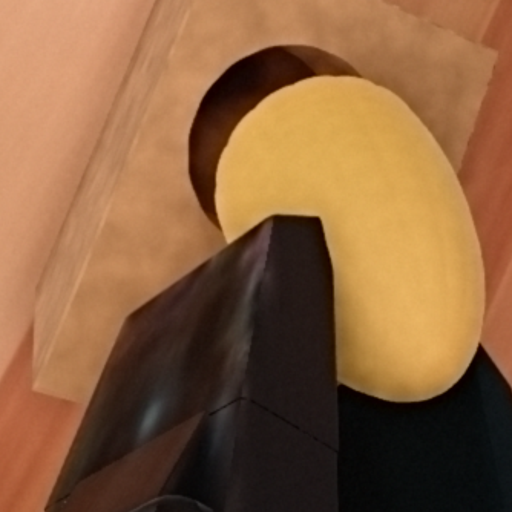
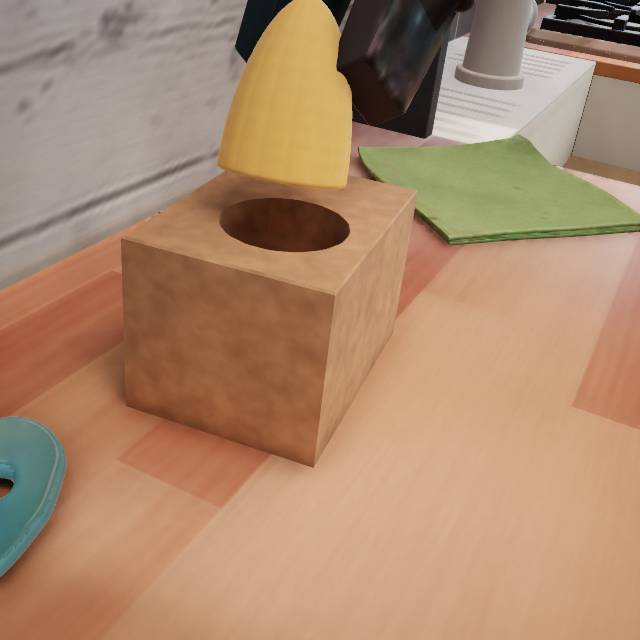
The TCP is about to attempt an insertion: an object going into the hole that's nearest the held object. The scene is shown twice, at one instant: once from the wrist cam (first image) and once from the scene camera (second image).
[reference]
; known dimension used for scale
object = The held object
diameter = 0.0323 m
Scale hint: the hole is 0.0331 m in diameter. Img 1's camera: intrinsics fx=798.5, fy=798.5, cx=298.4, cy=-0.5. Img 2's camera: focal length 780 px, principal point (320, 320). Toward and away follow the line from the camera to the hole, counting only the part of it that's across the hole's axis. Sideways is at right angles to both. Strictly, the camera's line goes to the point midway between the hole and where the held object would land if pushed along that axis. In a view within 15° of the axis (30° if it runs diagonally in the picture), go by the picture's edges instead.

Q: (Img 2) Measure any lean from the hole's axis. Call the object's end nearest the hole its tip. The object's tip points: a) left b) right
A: a
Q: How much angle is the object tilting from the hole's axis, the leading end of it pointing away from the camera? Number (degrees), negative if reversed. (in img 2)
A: -15
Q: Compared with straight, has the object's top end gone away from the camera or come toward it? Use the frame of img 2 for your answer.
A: Away
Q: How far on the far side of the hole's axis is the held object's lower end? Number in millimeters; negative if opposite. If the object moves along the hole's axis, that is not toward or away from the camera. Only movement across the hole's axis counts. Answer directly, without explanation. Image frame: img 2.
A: 3.2
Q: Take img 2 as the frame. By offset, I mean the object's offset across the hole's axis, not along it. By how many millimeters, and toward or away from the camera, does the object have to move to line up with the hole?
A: 3.2 mm toward the camera.
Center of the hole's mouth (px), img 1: (291, 149)
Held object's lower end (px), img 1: (325, 181)
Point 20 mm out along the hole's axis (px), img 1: (335, 169)
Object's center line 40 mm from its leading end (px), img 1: (427, 353)
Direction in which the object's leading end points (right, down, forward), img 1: [-0.22, -0.21, 0.95]
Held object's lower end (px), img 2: (281, 177)
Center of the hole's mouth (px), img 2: (285, 223)
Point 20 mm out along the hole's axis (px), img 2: (291, 146)
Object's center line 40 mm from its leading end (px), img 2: (307, 8)
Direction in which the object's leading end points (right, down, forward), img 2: [-0.17, 0.95, 0.26]
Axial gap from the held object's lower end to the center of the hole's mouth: 10.9 mm
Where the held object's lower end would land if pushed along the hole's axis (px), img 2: (278, 217)
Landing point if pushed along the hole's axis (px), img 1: (302, 169)
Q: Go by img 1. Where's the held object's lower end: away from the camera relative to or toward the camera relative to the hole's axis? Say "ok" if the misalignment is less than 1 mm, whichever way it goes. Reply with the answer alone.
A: Away
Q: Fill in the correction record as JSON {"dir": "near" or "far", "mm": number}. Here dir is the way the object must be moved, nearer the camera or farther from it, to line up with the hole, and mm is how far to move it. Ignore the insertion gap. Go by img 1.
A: {"dir": "near", "mm": 3.0}
